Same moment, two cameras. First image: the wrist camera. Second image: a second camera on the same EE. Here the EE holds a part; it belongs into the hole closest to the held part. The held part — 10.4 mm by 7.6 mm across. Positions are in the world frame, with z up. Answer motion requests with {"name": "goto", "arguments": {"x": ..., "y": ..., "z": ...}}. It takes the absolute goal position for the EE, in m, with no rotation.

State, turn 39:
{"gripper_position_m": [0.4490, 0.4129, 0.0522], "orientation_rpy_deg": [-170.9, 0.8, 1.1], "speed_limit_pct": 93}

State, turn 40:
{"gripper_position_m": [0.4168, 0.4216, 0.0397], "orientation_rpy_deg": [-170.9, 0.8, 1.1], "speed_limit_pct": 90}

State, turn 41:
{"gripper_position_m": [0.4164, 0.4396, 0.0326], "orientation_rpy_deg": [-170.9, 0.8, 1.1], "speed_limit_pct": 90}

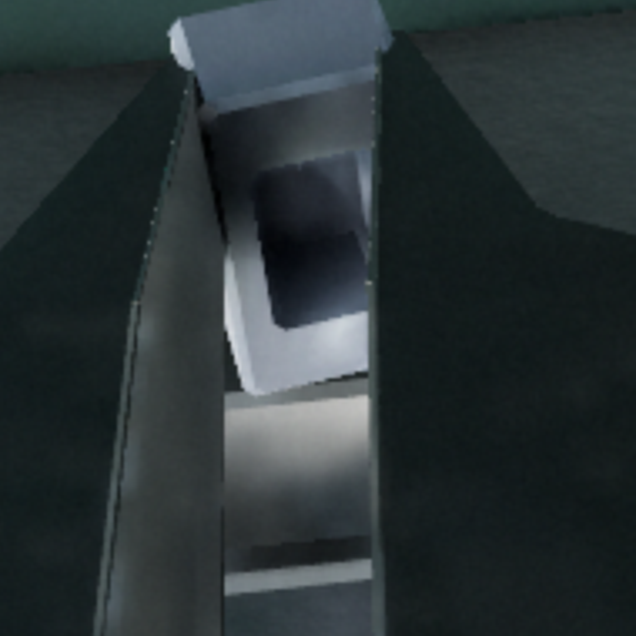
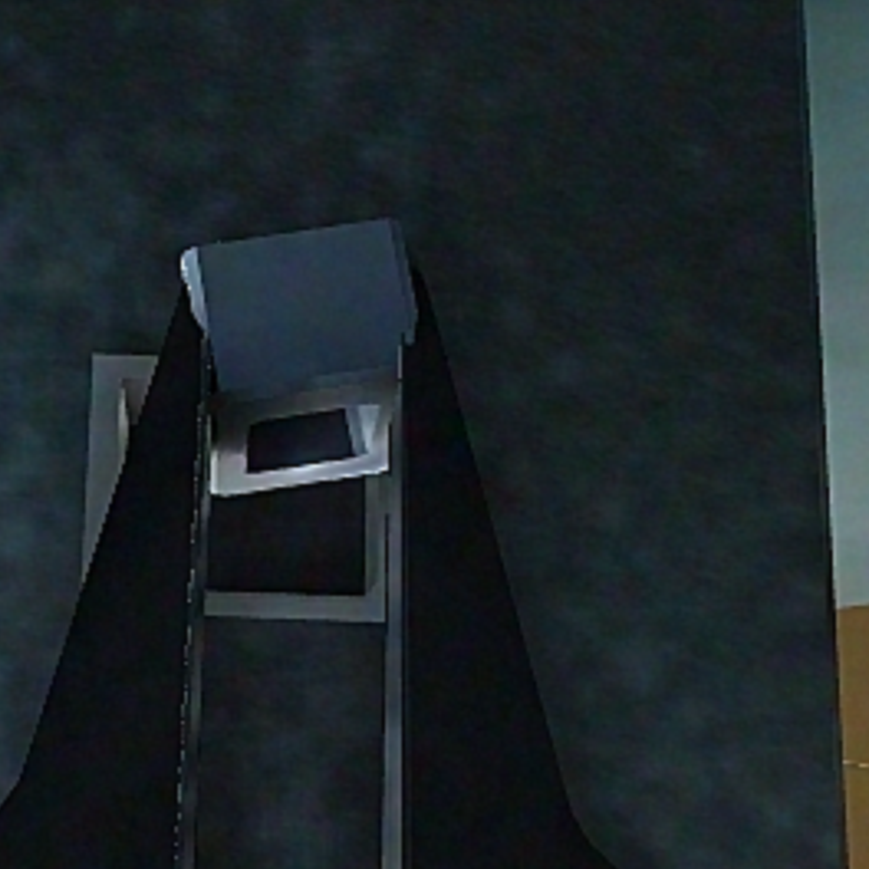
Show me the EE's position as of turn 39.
[0.4490, 0.4129, 0.0522]
